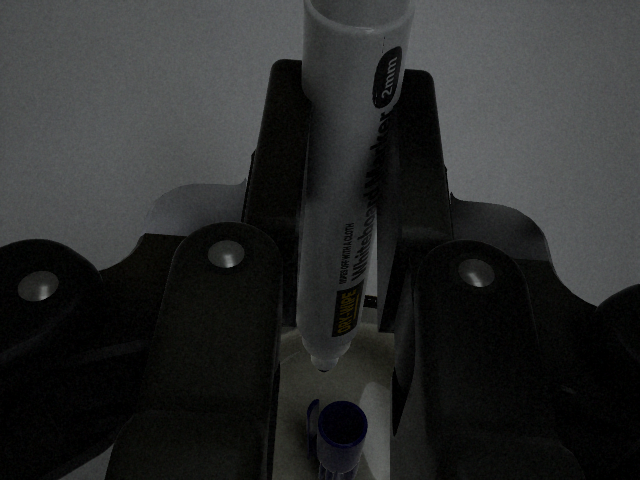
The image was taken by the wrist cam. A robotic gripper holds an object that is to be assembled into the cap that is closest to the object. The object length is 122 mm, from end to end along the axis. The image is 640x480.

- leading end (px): [323, 369]
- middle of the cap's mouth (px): [342, 423]
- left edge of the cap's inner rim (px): [321, 420]
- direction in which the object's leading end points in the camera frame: [-0.04, 0.58, 0.81]
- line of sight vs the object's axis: 24°
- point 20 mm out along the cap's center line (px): [347, 395]
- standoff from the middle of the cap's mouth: 33.5 mm
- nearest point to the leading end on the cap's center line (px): [350, 373]
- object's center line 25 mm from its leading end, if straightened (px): [327, 321]
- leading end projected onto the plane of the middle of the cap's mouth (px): [319, 420]
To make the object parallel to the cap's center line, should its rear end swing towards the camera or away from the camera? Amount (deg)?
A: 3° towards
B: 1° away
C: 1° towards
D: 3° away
D
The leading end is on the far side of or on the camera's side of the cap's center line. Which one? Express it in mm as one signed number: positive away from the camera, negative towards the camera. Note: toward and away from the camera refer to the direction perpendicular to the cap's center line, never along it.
0.1
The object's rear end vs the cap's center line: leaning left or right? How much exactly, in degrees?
1° right
